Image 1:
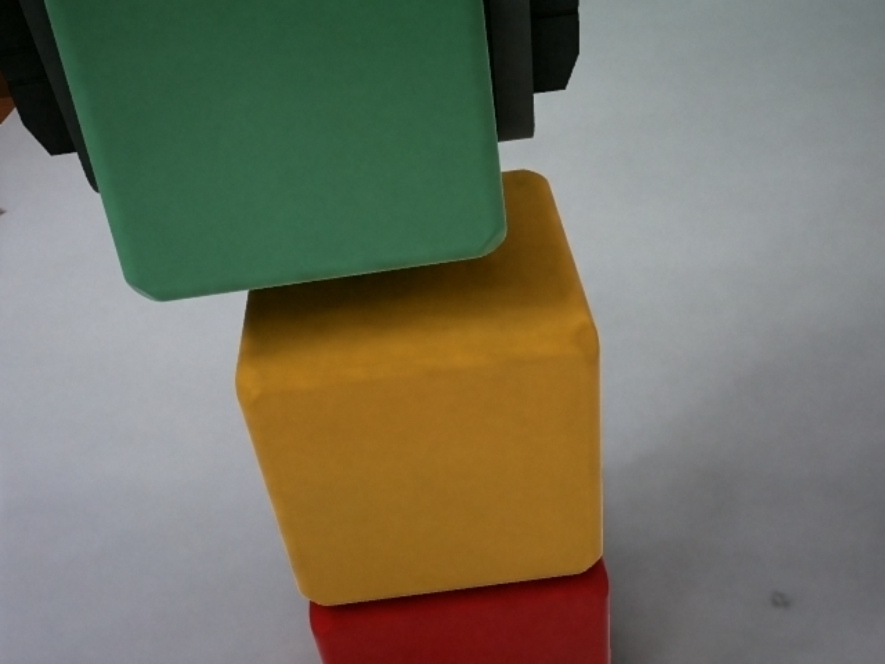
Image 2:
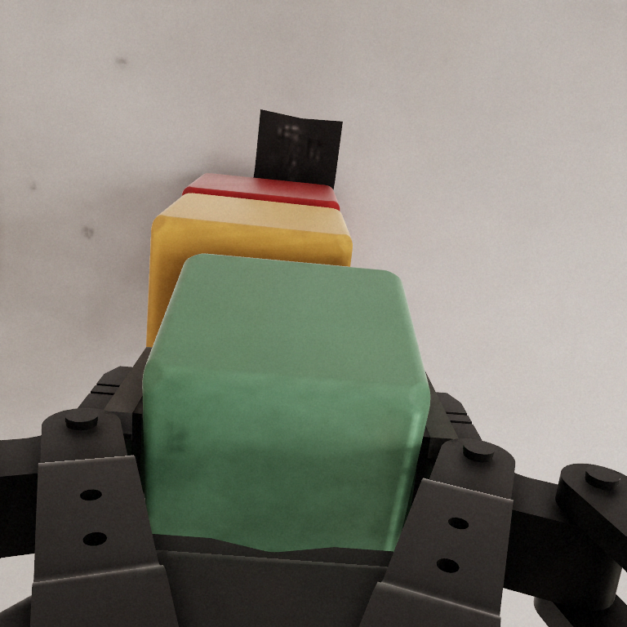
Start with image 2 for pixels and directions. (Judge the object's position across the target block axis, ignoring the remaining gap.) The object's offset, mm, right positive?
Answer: 10.7 mm

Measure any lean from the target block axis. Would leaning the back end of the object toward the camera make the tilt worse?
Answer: No

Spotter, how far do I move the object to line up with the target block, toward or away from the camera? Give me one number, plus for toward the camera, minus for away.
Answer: +3.2 mm
